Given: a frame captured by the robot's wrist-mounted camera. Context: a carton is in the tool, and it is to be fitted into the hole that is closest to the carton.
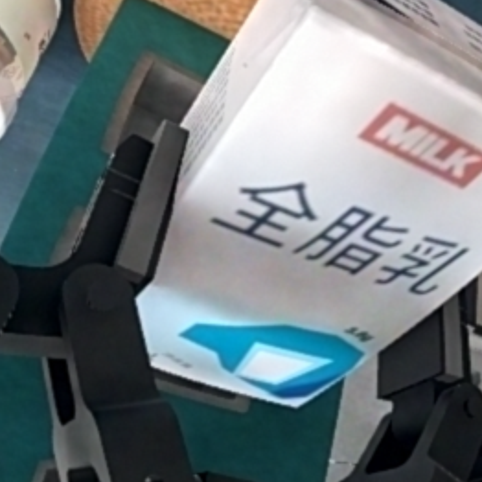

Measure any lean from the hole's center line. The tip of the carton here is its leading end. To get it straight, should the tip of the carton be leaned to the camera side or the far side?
Lean it 14° to the far side.

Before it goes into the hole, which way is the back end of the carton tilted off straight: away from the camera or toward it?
The back end is tilted 14° away from the camera.

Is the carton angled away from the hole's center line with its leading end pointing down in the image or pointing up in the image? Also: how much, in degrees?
14° down

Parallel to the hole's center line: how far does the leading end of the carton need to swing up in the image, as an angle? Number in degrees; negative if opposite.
14

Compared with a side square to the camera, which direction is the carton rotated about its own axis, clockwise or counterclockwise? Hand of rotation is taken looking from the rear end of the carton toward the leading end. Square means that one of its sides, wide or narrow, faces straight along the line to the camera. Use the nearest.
Counterclockwise

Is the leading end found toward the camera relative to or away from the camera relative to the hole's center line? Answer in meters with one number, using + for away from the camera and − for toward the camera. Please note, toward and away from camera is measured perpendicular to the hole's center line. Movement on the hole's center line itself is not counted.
0.0042

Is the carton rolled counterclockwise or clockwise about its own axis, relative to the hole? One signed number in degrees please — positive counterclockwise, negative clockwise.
0
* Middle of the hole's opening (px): [158, 313]
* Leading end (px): [203, 321]
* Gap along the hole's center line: 0.0207 m
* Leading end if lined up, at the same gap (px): [179, 302]
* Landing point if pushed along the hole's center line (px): [180, 330]
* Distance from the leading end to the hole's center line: 0.0089 m
